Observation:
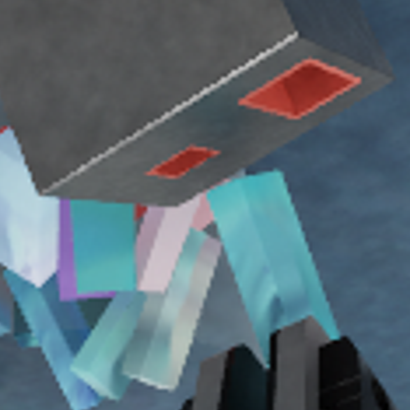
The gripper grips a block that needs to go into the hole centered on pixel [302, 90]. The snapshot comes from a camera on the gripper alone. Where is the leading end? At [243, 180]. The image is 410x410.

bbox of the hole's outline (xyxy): [245, 62, 355, 115]
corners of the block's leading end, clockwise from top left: [203, 191], [237, 177], [280, 168], [248, 181]
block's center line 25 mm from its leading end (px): [291, 315]
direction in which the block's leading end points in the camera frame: [-0.34, -0.94, 0.05]
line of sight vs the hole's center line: 71.0°
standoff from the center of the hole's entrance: 7.8 mm
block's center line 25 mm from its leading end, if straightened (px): [299, 310]
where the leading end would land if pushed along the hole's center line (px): [226, 141]
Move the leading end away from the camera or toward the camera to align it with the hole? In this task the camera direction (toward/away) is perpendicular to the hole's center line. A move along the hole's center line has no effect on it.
toward
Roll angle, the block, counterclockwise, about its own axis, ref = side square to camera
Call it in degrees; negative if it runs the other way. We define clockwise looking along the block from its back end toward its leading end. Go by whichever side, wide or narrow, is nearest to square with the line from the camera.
32.8
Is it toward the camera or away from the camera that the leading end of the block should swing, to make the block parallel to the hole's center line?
away
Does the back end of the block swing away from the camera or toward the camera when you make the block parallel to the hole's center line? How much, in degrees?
toward, 11.1°
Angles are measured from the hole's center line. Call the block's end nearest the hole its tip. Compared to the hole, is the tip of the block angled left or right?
Right.
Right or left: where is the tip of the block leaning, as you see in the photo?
right
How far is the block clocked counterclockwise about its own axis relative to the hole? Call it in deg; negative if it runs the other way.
7.8
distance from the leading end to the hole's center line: 17.6 mm
